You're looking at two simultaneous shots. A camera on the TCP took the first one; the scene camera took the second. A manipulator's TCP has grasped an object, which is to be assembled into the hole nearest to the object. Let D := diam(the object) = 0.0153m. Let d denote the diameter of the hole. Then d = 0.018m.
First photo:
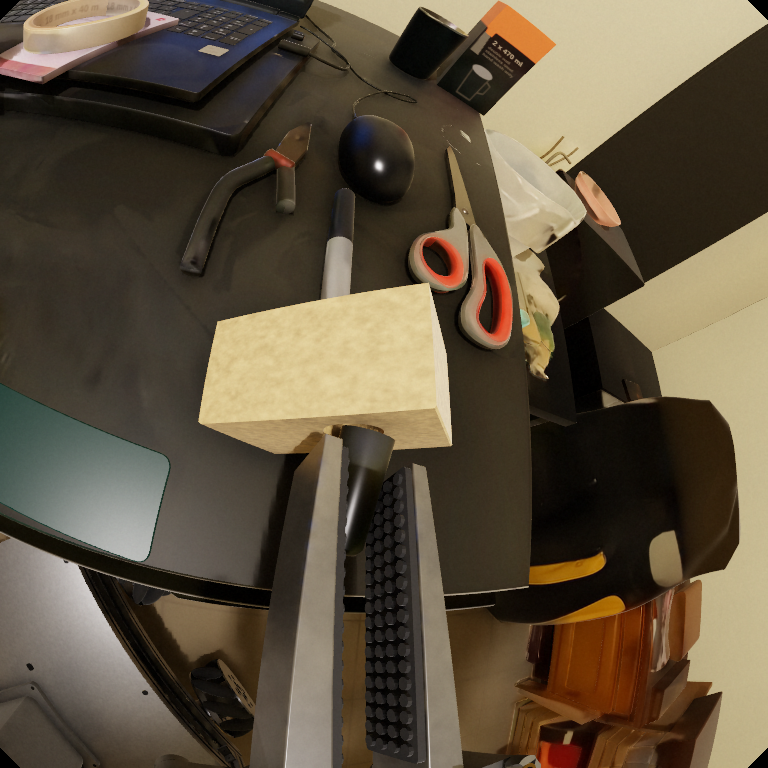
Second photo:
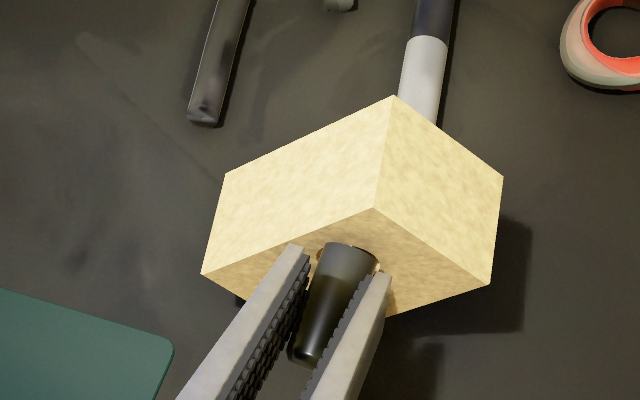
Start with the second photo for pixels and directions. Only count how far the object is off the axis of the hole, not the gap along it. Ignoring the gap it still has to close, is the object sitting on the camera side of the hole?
Yes
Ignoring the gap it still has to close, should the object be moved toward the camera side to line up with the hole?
No
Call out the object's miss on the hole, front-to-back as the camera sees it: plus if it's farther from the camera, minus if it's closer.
-8 mm
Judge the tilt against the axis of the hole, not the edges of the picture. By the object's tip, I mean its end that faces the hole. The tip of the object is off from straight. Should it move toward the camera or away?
away
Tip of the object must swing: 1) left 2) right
1
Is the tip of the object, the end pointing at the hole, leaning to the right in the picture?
Yes
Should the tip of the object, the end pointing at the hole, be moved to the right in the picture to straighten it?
No
